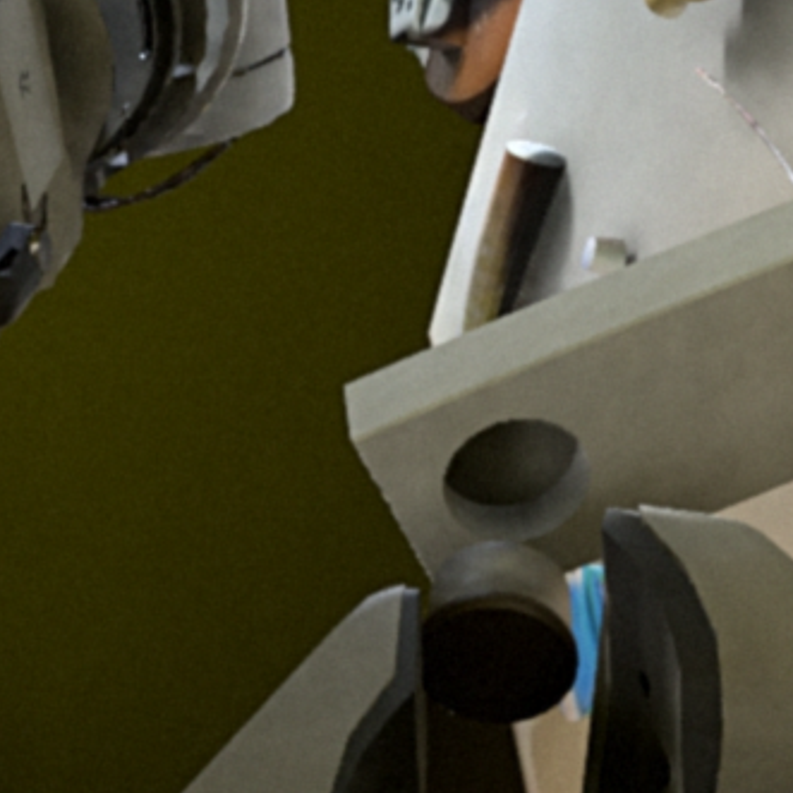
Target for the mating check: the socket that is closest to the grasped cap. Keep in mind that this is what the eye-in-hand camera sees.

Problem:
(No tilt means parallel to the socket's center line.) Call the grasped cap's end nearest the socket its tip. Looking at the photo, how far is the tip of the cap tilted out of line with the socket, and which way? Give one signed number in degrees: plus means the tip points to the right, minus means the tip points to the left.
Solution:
11°
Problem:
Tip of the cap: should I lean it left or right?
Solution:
Left.
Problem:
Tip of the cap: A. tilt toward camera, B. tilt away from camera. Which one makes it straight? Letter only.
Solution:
A
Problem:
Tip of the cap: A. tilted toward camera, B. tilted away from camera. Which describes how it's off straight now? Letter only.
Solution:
B
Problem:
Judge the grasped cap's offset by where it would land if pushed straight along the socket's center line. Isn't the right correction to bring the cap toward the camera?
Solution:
Yes
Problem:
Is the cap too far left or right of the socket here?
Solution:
left
